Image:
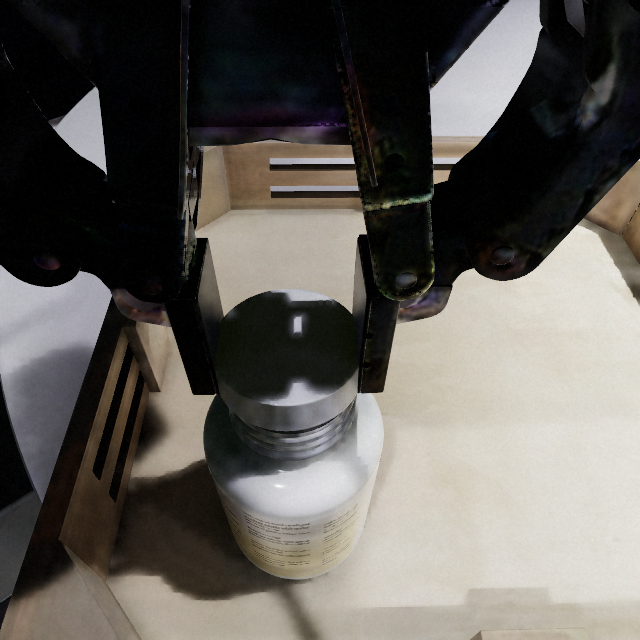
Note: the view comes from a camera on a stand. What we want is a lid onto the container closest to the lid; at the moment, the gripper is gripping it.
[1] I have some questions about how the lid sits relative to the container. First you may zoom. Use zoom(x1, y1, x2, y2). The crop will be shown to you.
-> zoom(140, 230, 400, 490)
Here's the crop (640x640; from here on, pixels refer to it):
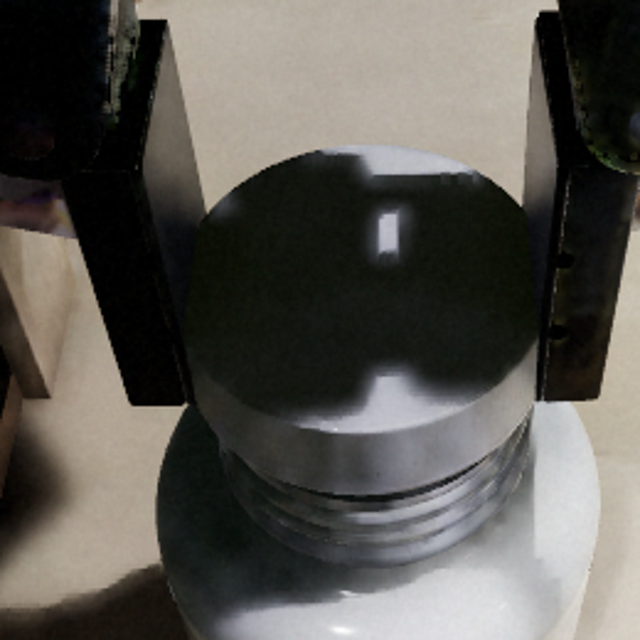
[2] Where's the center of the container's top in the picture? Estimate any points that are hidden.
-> (374, 366)
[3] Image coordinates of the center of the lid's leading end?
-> (368, 337)
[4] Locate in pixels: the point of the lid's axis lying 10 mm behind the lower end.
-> (364, 280)
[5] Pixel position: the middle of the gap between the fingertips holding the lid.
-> (367, 333)
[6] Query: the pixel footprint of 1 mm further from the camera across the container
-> 7.4
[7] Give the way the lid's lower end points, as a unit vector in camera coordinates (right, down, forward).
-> [-0.01, 0.67, 0.74]
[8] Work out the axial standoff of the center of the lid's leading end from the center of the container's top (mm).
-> 2.3 mm
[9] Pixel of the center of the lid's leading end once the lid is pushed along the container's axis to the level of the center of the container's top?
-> (368, 350)
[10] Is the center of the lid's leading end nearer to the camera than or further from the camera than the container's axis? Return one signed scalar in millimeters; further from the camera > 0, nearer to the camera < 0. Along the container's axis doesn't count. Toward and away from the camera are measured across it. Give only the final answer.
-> 2.2
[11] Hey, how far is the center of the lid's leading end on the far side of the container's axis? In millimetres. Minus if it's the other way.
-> 2.2
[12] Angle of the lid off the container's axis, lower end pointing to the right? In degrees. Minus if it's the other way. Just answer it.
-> 0.3
